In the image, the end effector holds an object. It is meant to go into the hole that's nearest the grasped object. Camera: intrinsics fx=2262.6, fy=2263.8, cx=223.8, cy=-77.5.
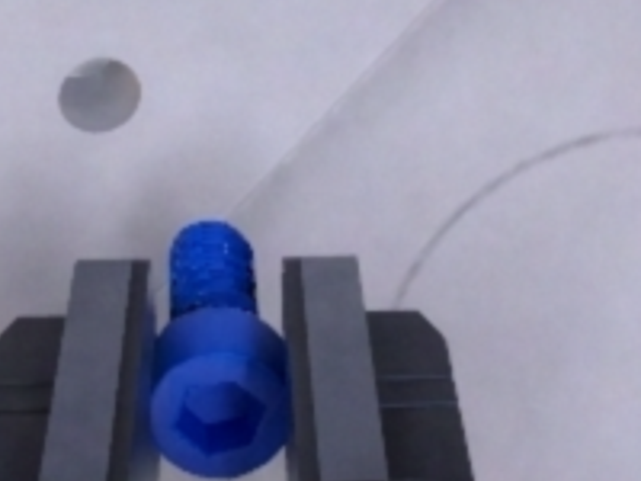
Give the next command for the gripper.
Swing the object's tail end 9° to the right and 6° further from the camera, pivoting on its leading end. Shift the object 4.5 mm to the left and 3.8 mm nearer to the camera. Then slide it straight in.
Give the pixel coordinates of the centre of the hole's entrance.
(100, 96)
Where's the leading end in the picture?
(211, 256)
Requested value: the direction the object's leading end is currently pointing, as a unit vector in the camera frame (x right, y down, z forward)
[-0.04, -0.35, 0.94]
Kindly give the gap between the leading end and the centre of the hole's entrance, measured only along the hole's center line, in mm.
31.9
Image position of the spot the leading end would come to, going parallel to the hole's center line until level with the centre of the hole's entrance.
(149, 109)
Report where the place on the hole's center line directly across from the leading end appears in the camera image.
(156, 243)
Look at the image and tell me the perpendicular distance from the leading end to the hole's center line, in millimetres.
5.9
